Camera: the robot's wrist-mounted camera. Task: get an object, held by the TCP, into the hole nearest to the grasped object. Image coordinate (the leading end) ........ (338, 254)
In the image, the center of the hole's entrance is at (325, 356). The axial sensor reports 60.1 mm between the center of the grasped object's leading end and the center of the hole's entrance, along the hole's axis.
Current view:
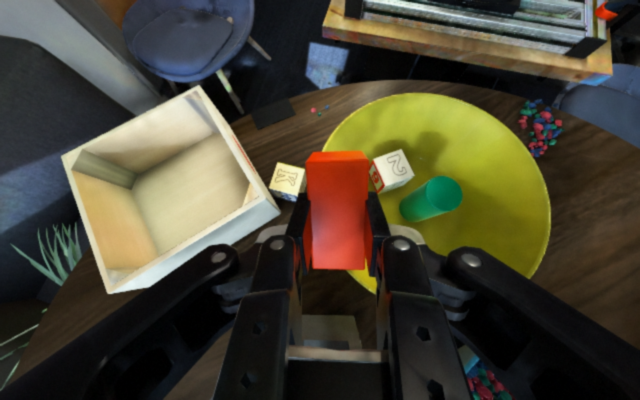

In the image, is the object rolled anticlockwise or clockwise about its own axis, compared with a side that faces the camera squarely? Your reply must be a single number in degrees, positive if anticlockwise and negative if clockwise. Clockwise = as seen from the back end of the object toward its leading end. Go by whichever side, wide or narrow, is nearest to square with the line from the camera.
-0.4
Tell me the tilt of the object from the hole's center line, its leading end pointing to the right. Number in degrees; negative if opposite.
1.4
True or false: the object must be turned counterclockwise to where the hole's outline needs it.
True
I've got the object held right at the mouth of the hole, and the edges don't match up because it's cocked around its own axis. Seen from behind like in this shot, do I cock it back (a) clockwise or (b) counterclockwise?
b
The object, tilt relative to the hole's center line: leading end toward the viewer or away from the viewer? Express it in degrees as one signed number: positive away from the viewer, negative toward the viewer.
23.4
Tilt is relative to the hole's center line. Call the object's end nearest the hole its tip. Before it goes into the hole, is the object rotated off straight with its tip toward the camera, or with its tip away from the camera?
It's rotated with its tip away from the camera.
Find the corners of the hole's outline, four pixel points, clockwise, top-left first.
(302, 339), (348, 340), (354, 377), (296, 375)
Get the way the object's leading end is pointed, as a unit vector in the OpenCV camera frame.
[0.04, 0.93, 0.35]
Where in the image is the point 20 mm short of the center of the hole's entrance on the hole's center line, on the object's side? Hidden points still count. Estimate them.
(325, 321)
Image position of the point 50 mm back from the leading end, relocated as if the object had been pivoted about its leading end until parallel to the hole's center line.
(338, 172)
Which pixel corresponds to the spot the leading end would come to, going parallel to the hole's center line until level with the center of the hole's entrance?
(338, 356)
